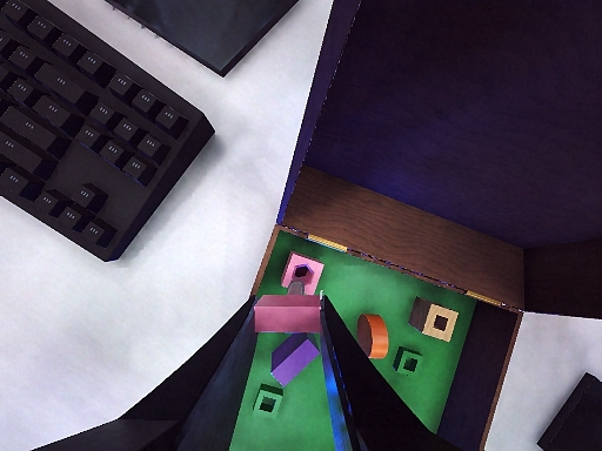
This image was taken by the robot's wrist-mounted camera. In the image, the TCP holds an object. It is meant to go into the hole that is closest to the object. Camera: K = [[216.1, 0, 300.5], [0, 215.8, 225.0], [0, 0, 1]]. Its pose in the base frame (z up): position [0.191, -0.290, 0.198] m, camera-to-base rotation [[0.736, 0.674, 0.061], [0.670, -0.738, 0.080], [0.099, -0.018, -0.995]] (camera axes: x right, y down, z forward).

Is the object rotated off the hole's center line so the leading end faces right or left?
Right
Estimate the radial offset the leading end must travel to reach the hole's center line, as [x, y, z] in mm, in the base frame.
[0.3, 7.3, 0.0]
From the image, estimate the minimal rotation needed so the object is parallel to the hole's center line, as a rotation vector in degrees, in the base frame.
[-6, 7, 0]
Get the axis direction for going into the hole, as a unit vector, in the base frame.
[0.00, 0.00, -1.00]
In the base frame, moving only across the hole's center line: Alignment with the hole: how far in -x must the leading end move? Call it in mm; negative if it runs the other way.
-0.3
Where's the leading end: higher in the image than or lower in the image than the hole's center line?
Lower
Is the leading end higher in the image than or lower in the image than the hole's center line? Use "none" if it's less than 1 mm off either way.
Lower
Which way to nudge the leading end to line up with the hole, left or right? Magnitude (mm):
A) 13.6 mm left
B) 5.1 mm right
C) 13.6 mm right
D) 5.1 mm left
B
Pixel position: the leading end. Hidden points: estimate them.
(297,285)
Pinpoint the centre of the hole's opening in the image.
(303,275)
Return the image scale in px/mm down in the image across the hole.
1.3
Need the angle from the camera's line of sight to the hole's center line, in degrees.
13.4°
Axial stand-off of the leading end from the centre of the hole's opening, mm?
Can't tell exactly from nearly end-on: roughly 0 to 14 mm. A side view would help.
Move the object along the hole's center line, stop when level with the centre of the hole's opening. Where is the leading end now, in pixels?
(296,282)
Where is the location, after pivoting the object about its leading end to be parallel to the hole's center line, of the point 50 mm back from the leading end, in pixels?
(305,310)
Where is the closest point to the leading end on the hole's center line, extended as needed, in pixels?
(304,277)
